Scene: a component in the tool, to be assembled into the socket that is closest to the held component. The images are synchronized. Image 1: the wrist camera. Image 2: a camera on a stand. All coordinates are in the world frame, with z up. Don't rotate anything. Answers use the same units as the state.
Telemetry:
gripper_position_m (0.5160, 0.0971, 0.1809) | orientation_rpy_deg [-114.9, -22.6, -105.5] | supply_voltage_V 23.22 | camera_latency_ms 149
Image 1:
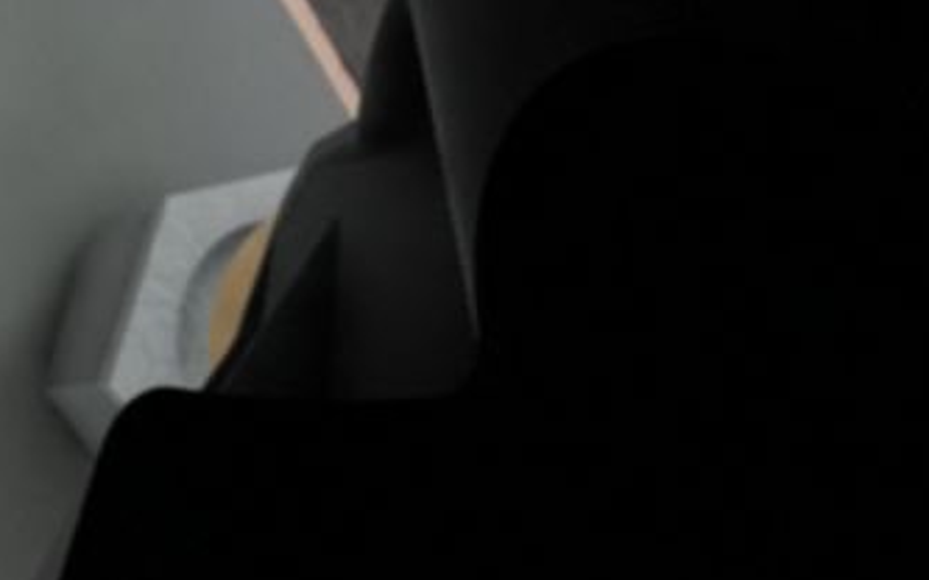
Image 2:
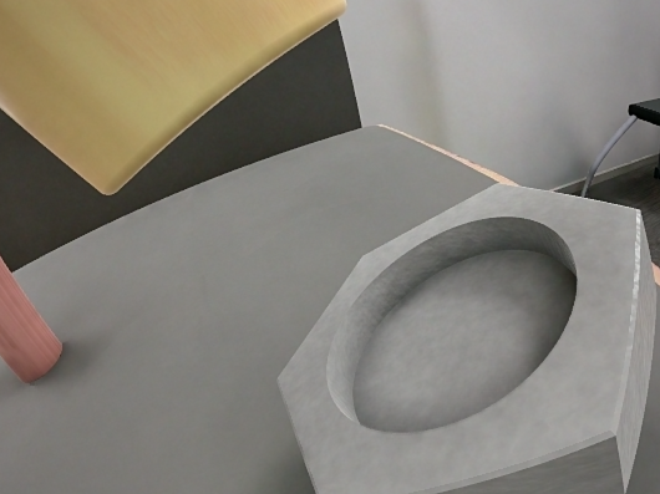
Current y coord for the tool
0.0971 m
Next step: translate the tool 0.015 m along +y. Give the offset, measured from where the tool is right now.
(0.0000, 0.0150, 0.0000)
